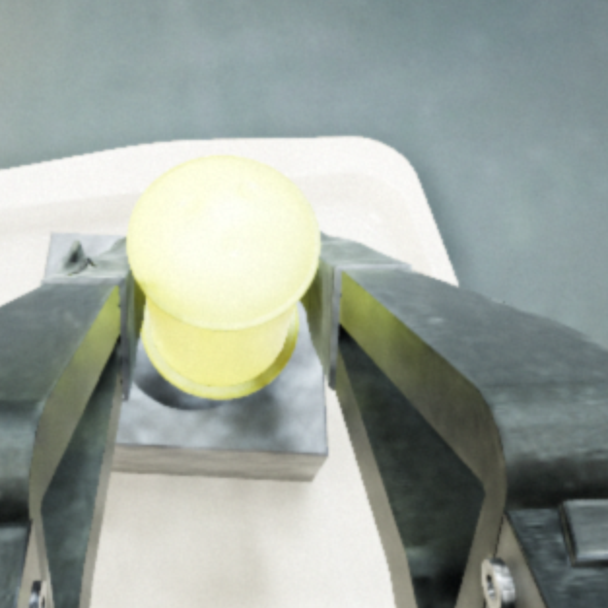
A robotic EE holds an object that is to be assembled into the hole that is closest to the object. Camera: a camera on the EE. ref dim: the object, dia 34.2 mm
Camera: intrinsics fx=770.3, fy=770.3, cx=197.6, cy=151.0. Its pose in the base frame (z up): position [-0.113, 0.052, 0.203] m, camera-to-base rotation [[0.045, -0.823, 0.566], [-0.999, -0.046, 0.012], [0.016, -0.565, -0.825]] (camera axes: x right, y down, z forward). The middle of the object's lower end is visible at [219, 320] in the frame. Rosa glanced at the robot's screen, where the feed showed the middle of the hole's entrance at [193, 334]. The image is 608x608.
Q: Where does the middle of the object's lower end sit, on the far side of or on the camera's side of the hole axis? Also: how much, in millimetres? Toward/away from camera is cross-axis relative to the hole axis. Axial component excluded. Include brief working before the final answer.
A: Lower end at [219, 320], hole at [193, 334]
Gap along the axis ≈ 14.2 mm
Pushed straight in, it lands at [216, 343]
Its miss has a component of 7.5 px towards the camera
Scale that way ≈ 4.13 px/mm
Offset = 7.5 / 4.13 = 1.8 mm
=> 1.8 mm to the camera's side
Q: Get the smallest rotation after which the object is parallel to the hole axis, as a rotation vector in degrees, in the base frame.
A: [1, 2, 0]
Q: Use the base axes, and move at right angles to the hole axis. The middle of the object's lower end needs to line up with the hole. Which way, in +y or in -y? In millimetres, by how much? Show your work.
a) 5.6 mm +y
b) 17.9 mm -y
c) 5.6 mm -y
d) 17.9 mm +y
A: Move right ≈ -5.6 mm, along [-0.02, -1.00, 0.00]
Move away from the camera ≈ 1.8 mm, along [1.00, -0.02, 0.00]
y: -5.6 × -1.0 + 1.8 × -0.02 = 5.6 mm
=> a
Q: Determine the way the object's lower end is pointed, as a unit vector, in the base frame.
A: [0.04, -0.02, -1.00]
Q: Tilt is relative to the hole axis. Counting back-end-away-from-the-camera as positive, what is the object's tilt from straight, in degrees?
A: -2 degrees
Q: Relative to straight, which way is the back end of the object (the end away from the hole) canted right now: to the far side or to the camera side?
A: Camera side
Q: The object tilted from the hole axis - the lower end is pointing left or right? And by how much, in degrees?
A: 1 deg right
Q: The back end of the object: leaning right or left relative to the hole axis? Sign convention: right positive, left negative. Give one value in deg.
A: -1
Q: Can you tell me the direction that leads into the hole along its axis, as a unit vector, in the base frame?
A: [0.00, 0.00, -1.00]
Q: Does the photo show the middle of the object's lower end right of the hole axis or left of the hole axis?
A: right
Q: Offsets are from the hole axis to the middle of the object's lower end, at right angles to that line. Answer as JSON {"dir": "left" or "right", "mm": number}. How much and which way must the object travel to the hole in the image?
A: {"dir": "left", "mm": 5.6}
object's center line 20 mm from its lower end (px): [221, 284]
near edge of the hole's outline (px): [187, 410]
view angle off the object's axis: 20 deg
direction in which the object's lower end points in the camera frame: [0.00, 0.53, 0.85]
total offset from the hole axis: 5.9 mm
